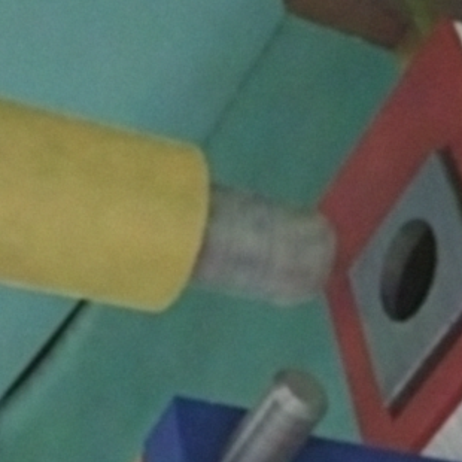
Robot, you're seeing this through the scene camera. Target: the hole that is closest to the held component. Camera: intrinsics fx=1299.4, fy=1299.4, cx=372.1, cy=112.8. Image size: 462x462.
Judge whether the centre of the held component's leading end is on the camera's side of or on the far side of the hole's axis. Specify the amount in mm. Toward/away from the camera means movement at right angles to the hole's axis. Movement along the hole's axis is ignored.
Far side, 4.9 mm
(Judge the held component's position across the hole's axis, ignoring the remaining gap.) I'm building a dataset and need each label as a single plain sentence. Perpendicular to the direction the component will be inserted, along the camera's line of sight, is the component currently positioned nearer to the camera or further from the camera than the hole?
It is positioned further from the camera.
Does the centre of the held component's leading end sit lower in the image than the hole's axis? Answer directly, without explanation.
Yes
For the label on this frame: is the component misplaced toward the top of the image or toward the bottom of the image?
Bottom
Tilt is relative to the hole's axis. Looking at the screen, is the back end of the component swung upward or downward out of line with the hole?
downward
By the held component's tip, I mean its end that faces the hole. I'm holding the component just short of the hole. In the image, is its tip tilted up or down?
Up
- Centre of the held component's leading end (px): (315, 258)
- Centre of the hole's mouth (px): (407, 270)
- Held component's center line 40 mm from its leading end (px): (31, 196)
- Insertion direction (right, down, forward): [0.85, 0.27, 0.45]
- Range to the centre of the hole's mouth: 18.1 cm
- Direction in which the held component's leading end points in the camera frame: [0.85, 0.24, 0.46]
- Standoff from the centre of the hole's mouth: 11.8 mm
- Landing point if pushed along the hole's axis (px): (387, 277)
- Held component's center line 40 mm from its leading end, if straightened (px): (33, 186)
